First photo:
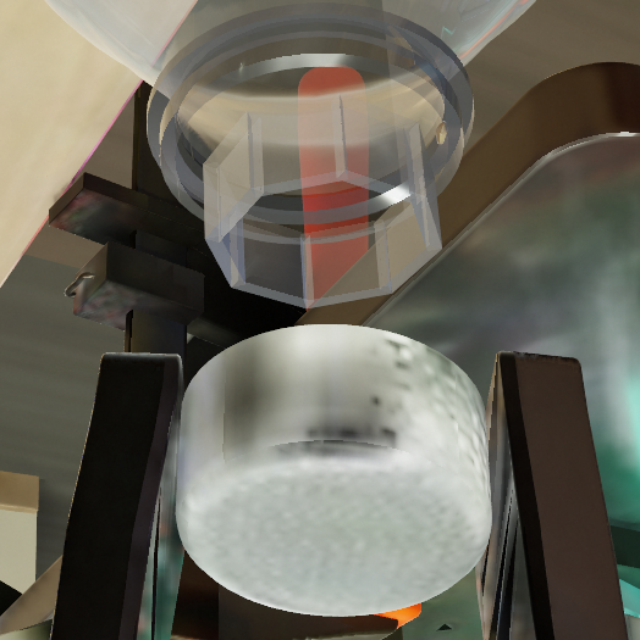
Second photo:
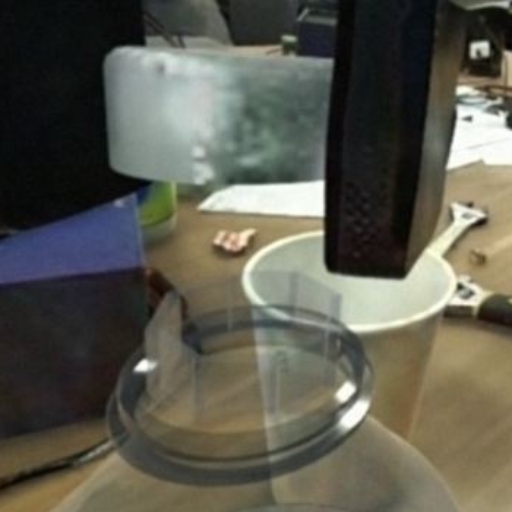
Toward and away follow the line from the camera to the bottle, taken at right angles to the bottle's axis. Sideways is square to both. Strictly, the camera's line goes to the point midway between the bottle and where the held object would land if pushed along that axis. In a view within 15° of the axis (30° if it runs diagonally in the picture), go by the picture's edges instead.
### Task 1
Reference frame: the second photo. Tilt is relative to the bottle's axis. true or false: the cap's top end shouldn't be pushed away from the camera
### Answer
true

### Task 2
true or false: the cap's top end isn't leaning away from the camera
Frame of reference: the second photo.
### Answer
false
